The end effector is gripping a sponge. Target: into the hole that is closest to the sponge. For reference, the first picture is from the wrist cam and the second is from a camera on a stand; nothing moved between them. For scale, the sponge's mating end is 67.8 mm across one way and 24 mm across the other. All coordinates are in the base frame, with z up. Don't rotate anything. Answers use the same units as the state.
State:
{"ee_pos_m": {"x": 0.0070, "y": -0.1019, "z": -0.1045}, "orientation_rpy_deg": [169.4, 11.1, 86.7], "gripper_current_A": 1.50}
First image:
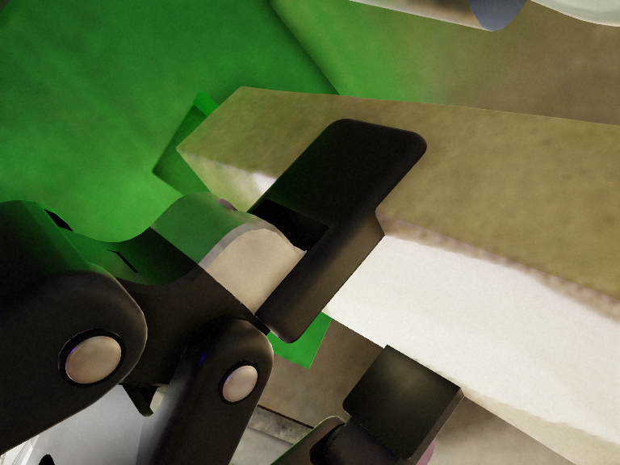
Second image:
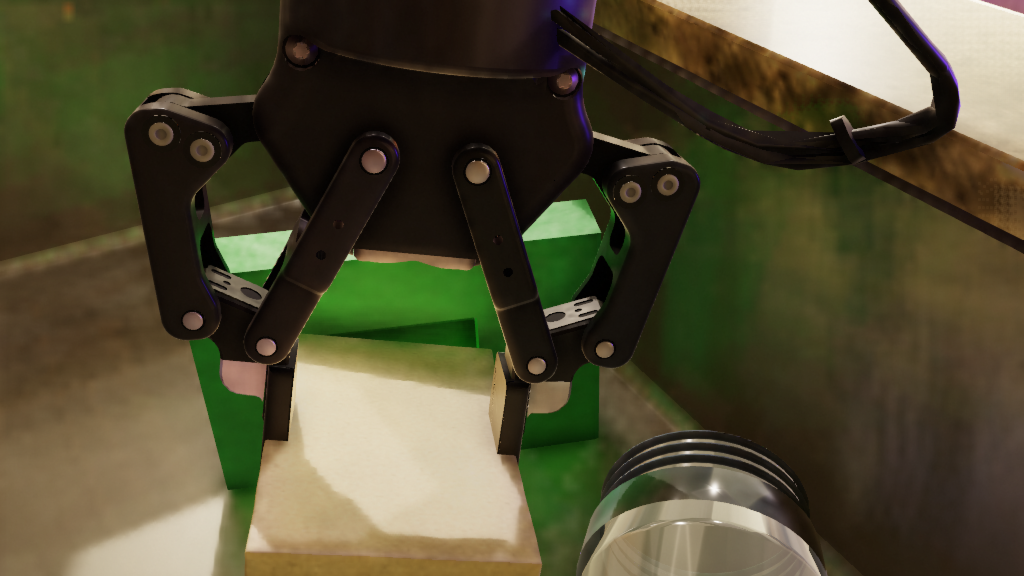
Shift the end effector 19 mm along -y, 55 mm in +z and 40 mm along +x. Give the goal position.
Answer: {"x": 0.0470, "y": -0.1209, "z": -0.0495}
